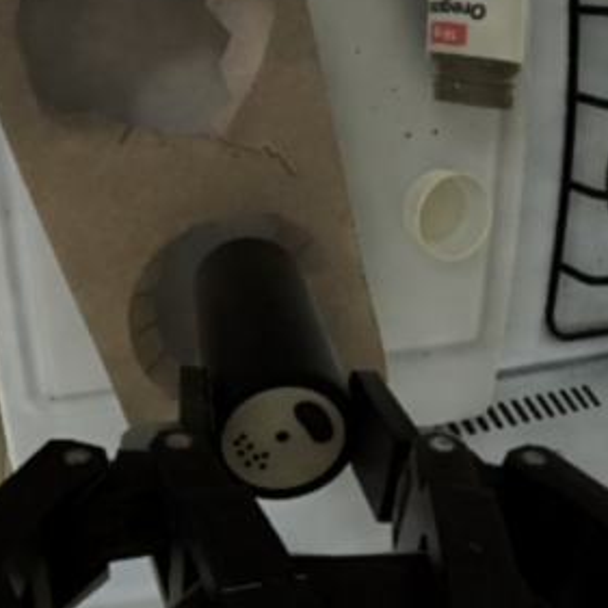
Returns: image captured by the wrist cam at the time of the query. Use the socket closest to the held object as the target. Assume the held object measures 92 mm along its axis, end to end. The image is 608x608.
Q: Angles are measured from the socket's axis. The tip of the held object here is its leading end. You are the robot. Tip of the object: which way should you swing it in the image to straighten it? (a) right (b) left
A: b
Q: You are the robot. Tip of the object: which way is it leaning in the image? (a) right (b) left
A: a
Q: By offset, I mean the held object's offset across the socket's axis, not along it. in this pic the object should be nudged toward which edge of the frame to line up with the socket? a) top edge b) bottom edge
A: b
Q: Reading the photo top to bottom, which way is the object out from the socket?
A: Toward the top
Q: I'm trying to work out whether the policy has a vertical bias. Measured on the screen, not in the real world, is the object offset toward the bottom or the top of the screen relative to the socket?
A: Top
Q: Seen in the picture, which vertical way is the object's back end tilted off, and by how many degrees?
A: Down, 2.8°
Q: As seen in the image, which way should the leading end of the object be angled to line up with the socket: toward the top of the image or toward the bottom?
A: bottom
